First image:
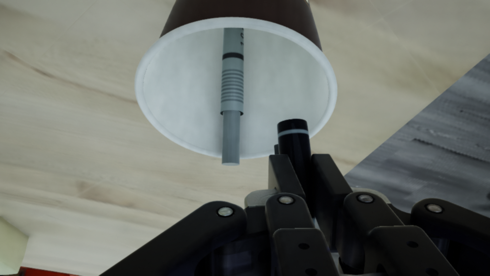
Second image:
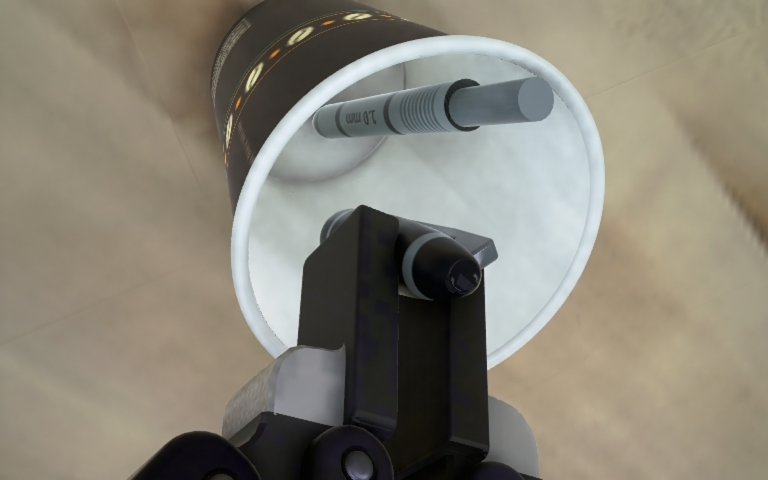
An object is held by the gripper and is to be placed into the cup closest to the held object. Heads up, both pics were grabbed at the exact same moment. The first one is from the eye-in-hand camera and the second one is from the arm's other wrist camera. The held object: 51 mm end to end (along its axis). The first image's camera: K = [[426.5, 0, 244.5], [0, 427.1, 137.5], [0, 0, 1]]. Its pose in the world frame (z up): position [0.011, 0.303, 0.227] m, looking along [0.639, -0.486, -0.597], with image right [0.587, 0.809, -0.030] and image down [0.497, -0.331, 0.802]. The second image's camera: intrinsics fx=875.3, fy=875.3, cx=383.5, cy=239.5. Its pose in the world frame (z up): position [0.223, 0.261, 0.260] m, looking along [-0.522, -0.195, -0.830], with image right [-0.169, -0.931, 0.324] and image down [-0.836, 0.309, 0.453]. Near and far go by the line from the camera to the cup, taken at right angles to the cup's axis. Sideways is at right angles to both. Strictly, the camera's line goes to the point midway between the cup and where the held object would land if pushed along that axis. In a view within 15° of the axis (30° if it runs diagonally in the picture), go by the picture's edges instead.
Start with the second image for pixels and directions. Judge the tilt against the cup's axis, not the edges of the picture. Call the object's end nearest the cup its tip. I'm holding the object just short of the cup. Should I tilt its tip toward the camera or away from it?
Toward the camera.

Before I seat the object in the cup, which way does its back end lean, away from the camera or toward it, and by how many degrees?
Toward the camera, by 16 degrees.

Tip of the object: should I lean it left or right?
Right.

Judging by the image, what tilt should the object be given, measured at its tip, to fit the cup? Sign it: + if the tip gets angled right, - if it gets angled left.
14°

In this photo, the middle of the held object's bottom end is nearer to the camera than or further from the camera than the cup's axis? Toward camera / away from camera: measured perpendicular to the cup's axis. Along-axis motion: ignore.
Nearer
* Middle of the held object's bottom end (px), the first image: (291, 123)
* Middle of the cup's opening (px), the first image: (236, 103)
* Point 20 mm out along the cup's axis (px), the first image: (234, 140)
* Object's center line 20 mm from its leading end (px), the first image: (296, 170)
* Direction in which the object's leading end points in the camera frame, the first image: [-0.06, -0.96, 0.28]
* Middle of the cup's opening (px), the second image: (431, 235)
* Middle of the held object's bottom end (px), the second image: (349, 239)
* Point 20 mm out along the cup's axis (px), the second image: (468, 280)
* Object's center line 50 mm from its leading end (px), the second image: (463, 275)
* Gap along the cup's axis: 11.6 mm
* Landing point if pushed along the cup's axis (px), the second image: (333, 214)
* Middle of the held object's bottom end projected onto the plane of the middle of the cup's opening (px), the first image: (290, 102)
